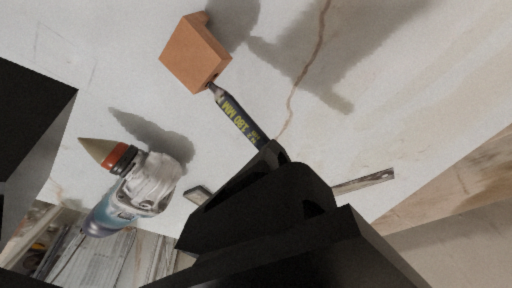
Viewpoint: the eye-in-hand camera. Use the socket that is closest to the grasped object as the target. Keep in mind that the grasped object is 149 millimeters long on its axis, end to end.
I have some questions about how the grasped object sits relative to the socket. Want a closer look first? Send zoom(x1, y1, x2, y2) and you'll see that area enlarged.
zoom(170, 40, 270, 140)
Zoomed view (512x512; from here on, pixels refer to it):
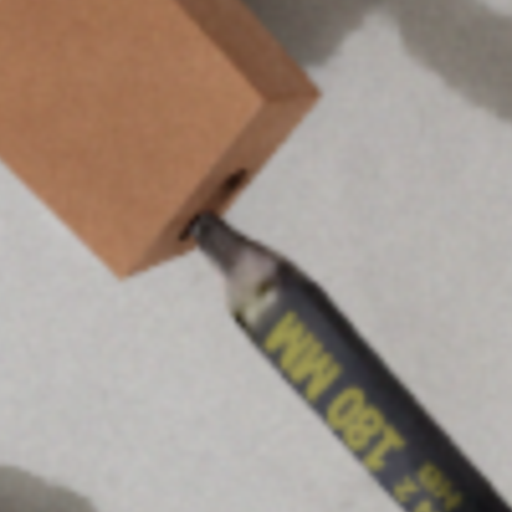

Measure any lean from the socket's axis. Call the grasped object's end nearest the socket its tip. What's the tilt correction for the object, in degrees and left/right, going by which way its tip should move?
2° left

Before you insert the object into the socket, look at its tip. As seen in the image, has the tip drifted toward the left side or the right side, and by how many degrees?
The right side, 2 degrees

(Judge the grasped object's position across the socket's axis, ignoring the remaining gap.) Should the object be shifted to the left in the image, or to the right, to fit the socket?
It should be shifted to the right.

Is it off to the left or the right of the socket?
left

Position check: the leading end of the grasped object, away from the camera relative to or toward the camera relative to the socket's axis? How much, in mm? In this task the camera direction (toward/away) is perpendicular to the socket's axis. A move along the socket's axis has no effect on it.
Hard to tell from this view: probably between 13.0 mm toward and 2.0 mm away. A closer look or another angle would help.

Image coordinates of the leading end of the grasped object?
(200, 220)

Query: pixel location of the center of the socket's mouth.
(213, 205)

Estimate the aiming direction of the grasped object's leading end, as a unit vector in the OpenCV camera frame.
[-0.66, -0.74, -0.15]

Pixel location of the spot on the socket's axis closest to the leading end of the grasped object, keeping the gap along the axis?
(217, 209)

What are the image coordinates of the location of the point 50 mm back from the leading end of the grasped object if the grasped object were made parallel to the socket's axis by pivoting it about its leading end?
(431, 463)

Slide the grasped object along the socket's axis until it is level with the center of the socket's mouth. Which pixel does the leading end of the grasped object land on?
(195, 216)

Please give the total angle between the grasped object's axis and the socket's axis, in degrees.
5 deg
